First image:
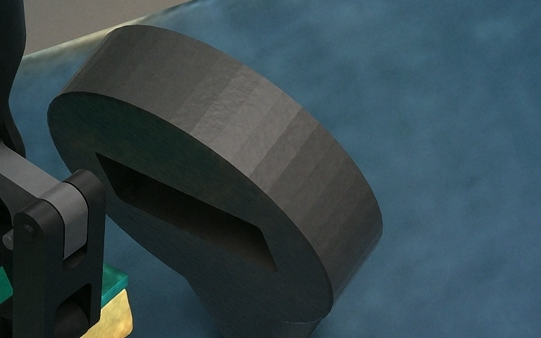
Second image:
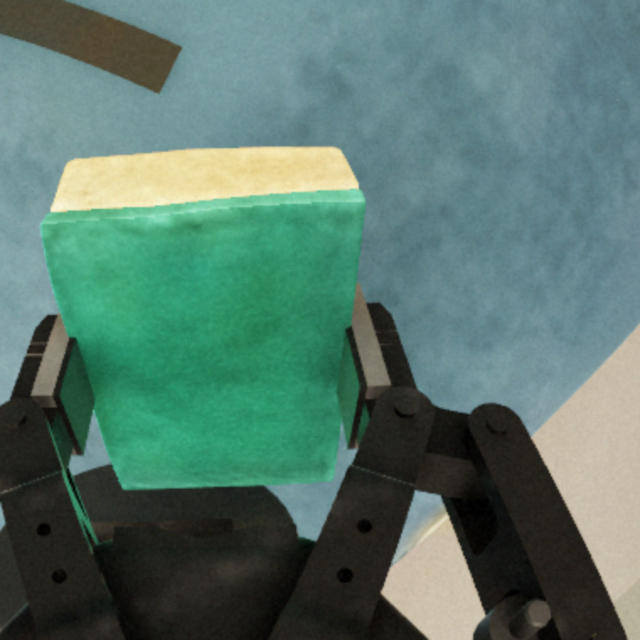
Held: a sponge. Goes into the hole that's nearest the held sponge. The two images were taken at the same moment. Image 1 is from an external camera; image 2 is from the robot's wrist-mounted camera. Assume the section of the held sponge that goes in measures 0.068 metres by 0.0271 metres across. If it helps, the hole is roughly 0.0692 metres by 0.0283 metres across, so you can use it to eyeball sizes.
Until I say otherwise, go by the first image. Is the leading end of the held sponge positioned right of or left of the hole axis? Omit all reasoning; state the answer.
Left
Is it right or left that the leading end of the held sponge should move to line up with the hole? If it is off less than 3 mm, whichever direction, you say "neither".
Right
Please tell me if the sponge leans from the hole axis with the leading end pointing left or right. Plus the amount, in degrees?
12.2° right
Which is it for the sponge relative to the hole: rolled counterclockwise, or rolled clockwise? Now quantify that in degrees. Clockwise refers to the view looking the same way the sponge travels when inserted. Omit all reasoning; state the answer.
0.9° clockwise
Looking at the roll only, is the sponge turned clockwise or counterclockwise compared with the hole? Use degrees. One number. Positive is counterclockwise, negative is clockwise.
-0.9
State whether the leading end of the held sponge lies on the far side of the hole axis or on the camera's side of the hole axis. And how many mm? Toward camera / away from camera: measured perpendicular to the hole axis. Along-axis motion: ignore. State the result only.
26.3 mm to the far side
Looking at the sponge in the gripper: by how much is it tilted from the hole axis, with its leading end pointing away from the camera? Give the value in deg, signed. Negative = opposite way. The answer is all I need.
16.6
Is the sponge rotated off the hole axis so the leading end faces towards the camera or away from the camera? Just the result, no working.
Away
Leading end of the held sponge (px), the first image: (57, 262)
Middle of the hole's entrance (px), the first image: (186, 213)
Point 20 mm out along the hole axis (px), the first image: (151, 259)
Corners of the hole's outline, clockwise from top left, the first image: (94, 151), (260, 228), (280, 275), (118, 199)
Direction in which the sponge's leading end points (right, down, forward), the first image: [0.62, -0.48, 0.62]
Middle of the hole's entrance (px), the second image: (136, 547)
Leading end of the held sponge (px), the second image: (225, 456)
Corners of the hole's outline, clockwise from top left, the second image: (54, 522), (233, 517), (234, 573), (35, 573)
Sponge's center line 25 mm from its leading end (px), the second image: (220, 409)
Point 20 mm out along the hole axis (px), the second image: (126, 505)
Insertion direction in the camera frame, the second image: [0.09, 0.94, 0.33]
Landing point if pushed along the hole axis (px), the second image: (233, 527)
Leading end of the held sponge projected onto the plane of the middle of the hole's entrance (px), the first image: (114, 190)
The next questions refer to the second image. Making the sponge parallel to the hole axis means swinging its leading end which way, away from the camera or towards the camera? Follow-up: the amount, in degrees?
20.3° towards
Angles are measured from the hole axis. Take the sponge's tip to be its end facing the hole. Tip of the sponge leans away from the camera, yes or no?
Yes
